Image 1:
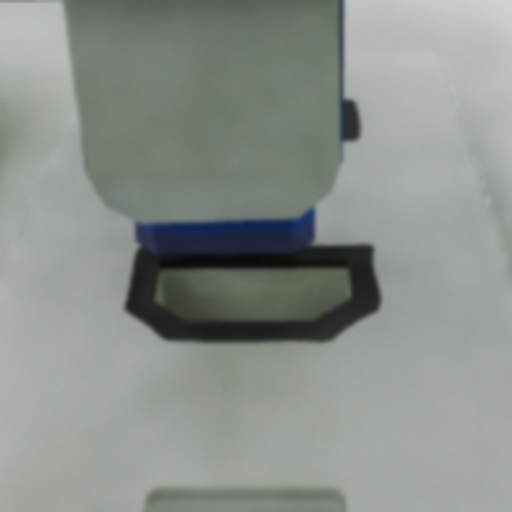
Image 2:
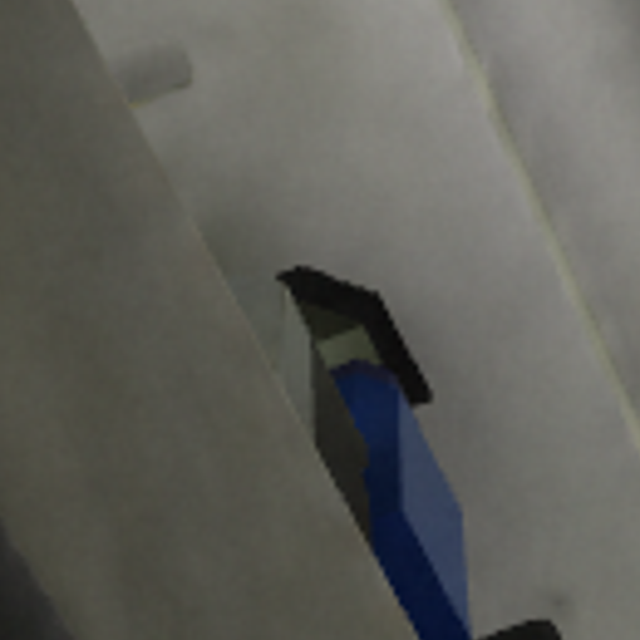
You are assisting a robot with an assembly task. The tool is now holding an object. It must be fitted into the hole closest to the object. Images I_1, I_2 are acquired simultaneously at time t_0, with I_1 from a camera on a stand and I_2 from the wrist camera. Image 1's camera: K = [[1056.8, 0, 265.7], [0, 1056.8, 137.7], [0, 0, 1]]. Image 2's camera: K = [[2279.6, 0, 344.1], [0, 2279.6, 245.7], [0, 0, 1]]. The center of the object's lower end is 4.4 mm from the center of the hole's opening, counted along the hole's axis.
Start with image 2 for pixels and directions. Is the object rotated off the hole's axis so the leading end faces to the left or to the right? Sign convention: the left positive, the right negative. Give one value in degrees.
0
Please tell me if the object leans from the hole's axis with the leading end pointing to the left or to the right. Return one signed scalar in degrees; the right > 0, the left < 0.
0
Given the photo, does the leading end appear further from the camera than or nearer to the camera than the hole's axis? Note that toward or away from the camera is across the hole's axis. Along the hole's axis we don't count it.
further
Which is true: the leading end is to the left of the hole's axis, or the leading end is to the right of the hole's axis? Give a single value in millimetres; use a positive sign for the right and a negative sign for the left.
3.6
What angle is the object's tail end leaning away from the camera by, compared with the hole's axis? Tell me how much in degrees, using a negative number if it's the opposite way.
0
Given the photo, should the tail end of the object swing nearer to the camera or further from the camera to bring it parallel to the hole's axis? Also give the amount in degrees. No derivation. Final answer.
0 deg
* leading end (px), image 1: [226, 231]
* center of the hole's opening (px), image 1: [252, 289]
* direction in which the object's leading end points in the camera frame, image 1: [0.02, 0.90, 0.44]
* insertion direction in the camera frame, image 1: [0.03, 0.90, 0.44]
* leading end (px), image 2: [304, 426]
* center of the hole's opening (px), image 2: [261, 376]
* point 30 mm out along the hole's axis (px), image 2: [247, 599]
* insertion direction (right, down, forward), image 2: [0.00, -0.46, 0.89]
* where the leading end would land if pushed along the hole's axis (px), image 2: [305, 397]
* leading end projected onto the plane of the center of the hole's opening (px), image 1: [228, 270]
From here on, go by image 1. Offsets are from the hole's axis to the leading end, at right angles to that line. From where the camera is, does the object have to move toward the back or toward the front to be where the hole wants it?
front
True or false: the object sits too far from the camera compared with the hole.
True
